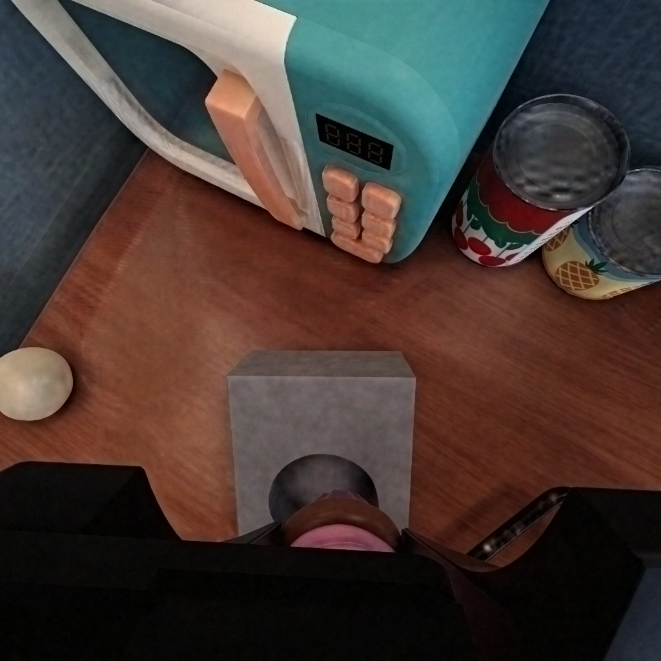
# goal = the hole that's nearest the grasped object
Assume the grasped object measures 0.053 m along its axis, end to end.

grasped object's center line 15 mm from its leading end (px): [340, 539]
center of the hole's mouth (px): [323, 503]
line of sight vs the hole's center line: 39.9°

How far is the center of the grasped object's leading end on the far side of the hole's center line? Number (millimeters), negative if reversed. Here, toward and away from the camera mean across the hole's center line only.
-1

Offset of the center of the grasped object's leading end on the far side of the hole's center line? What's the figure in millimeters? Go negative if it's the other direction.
-1
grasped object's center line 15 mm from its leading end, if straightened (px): [340, 539]
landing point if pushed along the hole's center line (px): [340, 504]
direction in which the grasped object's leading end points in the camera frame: [0.03, -0.23, 0.97]
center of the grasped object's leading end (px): [340, 512]
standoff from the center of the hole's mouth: 6 mm
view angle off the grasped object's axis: 41.6°
